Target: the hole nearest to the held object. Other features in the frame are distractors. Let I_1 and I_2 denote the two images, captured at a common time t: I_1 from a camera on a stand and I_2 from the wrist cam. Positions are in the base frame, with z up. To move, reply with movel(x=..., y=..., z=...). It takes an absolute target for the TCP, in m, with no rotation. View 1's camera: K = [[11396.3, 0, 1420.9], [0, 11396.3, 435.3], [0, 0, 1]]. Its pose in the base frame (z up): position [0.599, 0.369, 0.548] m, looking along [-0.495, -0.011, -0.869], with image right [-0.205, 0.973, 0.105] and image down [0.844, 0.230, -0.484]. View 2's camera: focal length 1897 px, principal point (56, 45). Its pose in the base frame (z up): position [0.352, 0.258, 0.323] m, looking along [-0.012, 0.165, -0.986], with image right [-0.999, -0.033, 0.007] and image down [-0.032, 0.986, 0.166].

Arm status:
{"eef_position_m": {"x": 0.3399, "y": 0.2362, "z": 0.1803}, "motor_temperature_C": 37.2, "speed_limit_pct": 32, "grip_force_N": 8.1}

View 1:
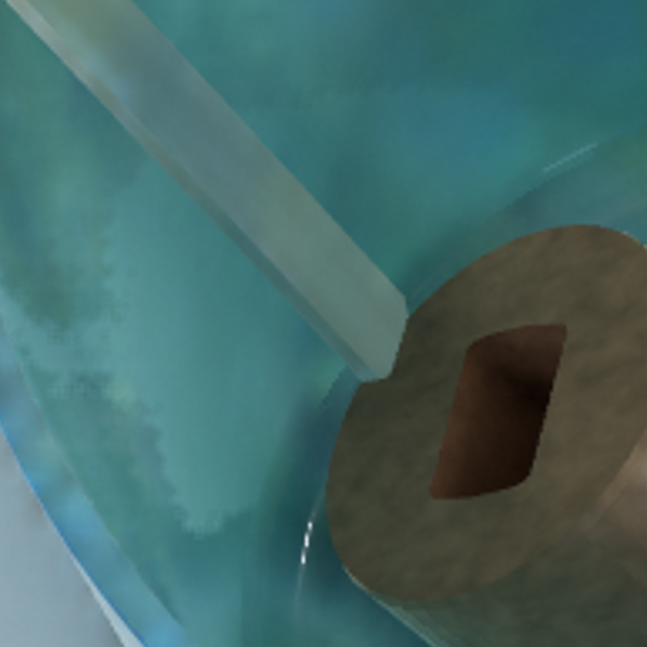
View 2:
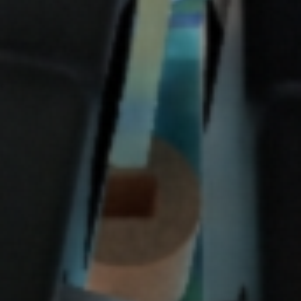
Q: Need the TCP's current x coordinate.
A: 0.3399 m
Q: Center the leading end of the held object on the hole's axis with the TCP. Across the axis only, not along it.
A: movel(x=0.3402, y=0.2376, z=0.1816)
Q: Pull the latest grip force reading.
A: 8.1 N
